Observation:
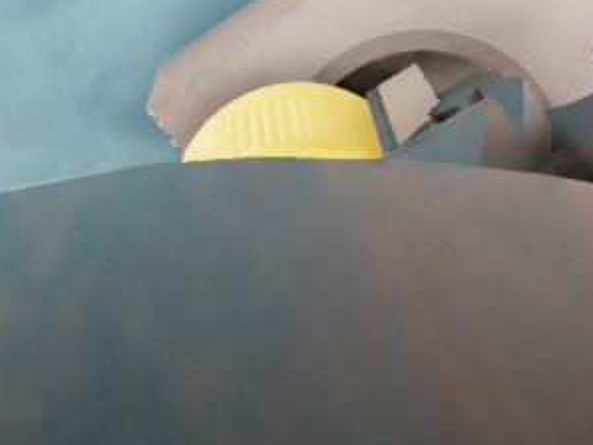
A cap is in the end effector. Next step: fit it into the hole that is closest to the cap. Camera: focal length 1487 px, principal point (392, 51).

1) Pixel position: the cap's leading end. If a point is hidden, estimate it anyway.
(298, 200)
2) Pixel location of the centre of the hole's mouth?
(421, 169)
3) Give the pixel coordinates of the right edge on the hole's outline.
(544, 156)
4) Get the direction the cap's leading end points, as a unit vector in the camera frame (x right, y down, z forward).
[-0.12, -0.26, 0.96]
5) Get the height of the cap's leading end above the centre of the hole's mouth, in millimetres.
4.4
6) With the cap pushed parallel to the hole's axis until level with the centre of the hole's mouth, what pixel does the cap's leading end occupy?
(298, 187)
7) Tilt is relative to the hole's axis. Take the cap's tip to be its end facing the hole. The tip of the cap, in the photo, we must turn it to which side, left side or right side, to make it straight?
right
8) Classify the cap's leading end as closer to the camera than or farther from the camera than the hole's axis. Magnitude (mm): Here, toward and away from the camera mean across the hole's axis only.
0.5 mm farther
